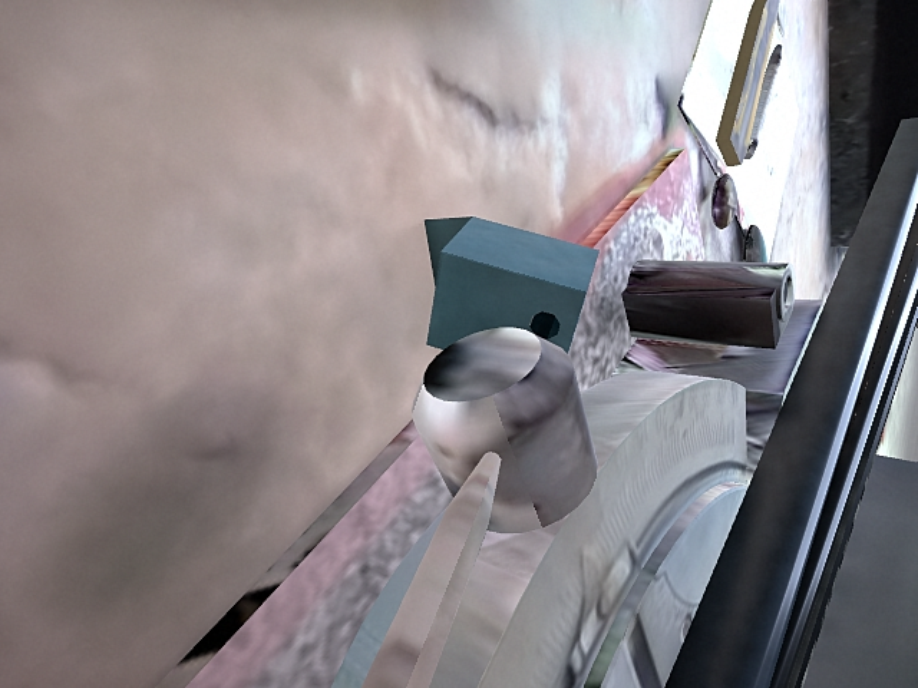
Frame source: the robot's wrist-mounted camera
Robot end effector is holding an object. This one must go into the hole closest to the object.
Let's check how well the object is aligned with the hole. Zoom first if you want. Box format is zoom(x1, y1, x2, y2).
zoom(400, 210, 820, 630)
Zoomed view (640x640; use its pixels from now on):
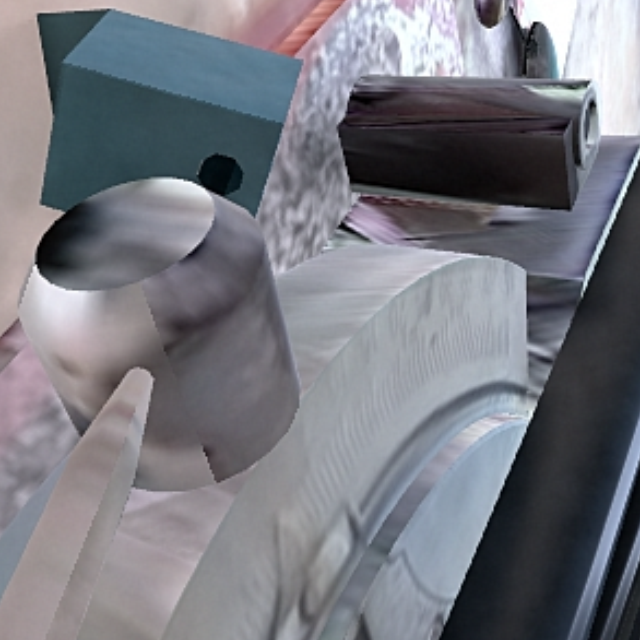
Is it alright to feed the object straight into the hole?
No. Tilt the object's tail end 4 degrees farther from the camera, pivoting on its leading end. Move the object 3 mm farther from the camera. Then guide it straight in.
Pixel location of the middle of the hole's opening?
[220, 174]
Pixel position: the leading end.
[140, 378]
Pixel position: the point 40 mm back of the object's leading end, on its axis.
[50, 593]
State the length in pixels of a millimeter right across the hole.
4.9
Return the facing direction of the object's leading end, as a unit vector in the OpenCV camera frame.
[0.29, -0.41, 0.87]
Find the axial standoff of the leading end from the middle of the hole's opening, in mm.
70 mm
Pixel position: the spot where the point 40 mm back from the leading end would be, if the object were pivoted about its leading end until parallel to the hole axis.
[47, 611]
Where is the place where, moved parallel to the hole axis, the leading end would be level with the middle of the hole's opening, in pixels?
[225, 164]
